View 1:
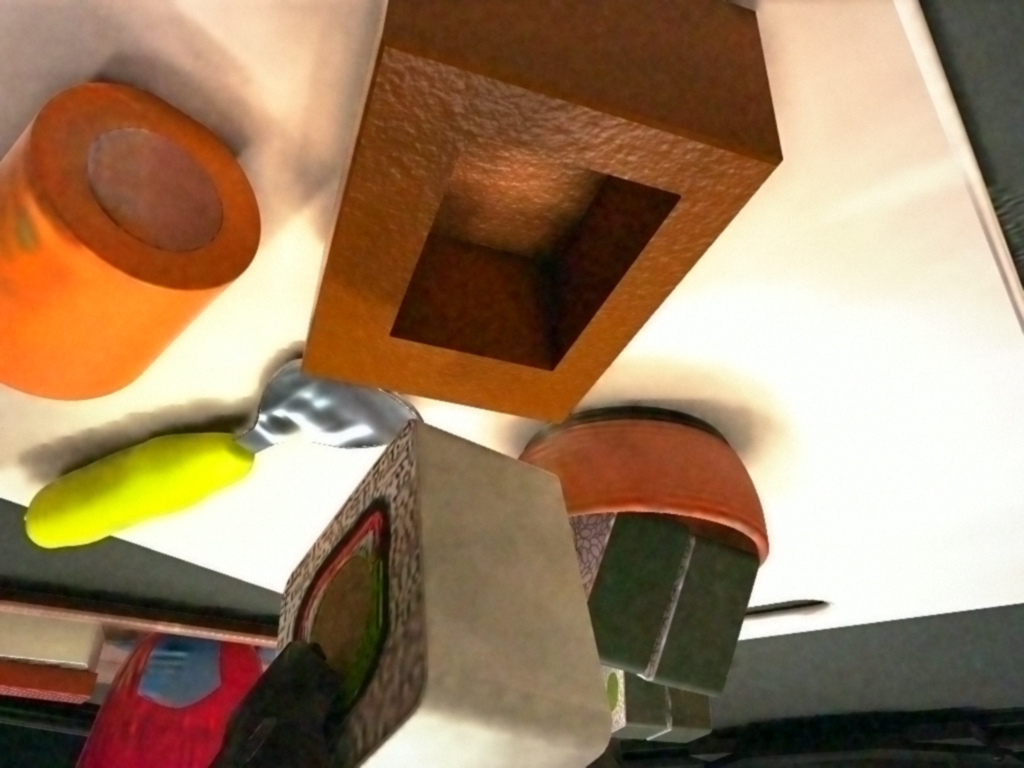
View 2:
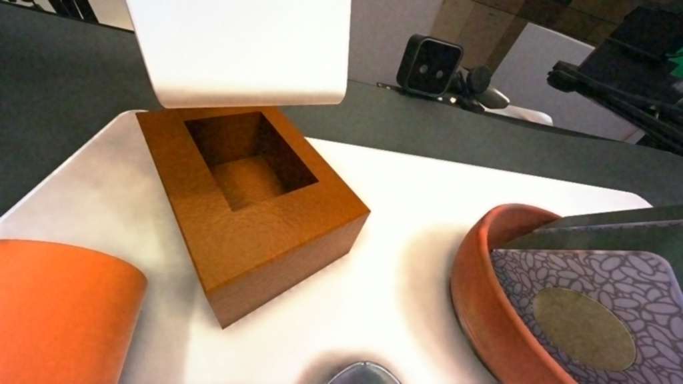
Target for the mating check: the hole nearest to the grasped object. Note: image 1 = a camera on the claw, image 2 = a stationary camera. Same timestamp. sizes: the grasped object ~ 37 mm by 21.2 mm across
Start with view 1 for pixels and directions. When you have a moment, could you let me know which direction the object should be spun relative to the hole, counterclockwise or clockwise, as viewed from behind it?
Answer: Counterclockwise

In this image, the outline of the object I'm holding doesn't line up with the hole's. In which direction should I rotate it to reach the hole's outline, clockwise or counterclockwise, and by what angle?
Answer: Counterclockwise, 15.7°.

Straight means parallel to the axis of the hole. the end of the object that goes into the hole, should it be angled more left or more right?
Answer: right

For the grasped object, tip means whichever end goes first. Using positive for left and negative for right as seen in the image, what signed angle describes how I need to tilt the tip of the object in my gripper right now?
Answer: -7.1°

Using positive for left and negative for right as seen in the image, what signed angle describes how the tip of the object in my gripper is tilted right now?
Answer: 7.1°

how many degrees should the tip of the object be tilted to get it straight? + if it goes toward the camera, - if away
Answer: +19.3°

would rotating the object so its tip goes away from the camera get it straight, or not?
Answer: no

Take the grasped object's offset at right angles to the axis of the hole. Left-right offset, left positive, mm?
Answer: 11.5 mm

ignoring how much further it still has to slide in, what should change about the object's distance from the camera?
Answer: make it closer
